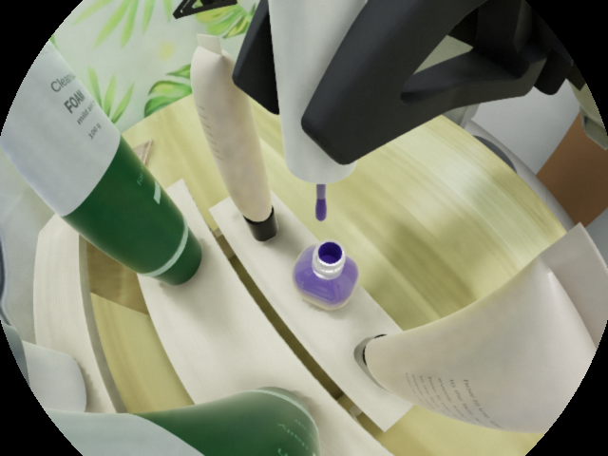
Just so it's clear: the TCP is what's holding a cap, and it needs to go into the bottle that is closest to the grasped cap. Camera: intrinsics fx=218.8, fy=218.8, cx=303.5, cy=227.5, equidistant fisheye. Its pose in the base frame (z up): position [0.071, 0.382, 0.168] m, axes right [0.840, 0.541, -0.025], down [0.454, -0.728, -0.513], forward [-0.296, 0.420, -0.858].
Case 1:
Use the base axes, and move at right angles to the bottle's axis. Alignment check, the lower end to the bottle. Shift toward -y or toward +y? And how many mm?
-y, 4.2 mm
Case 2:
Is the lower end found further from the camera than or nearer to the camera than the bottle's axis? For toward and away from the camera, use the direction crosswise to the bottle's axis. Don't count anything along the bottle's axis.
Further
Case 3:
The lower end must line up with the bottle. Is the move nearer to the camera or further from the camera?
Nearer
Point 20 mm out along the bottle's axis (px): (335, 224)
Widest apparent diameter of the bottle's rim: 23 px
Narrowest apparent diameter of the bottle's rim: 21 px
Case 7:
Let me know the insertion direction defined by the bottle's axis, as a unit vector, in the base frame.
[0.00, 0.00, -1.00]
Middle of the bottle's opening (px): (330, 252)
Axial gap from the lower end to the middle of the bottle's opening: 12.7 mm
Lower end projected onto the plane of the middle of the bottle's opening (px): (319, 235)
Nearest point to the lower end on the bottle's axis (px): (333, 236)
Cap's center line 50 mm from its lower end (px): (319, 70)
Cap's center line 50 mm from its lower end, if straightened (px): (329, 67)
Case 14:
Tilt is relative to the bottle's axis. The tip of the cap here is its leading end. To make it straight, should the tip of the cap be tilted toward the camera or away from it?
The tip should be tilted 2° toward the camera.
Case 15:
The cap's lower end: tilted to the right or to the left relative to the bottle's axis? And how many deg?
Right, 2 degrees
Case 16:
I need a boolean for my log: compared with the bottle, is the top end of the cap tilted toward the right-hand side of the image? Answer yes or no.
no
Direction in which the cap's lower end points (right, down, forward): [0.06, 0.48, 0.87]
